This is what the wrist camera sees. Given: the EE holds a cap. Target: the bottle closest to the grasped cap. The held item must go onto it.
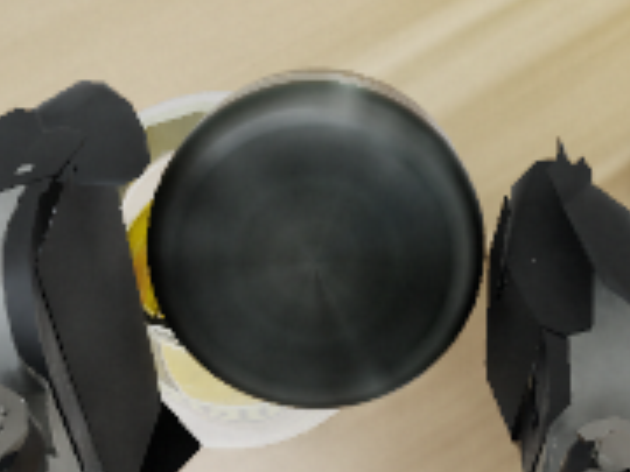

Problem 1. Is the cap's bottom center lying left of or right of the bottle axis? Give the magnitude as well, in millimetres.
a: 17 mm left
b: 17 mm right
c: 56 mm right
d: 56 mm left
b
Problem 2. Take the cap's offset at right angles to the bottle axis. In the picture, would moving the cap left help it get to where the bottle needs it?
Yes
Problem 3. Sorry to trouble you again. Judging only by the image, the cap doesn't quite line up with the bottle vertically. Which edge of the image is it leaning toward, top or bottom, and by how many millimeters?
Bottom, 2 mm
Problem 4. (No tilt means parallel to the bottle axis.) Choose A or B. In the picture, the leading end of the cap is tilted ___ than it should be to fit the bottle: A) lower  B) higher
B
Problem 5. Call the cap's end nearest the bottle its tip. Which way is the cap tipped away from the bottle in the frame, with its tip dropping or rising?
rising
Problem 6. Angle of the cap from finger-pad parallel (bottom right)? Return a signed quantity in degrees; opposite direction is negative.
1
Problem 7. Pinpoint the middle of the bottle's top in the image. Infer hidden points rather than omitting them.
(204,216)
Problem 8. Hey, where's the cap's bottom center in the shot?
(318,220)
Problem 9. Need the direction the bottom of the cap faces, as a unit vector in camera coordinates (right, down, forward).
[-0.01, -0.12, 0.99]
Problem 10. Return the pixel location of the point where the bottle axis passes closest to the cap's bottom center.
(196,200)
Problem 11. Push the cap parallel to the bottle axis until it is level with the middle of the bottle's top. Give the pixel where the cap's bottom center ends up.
(316,235)
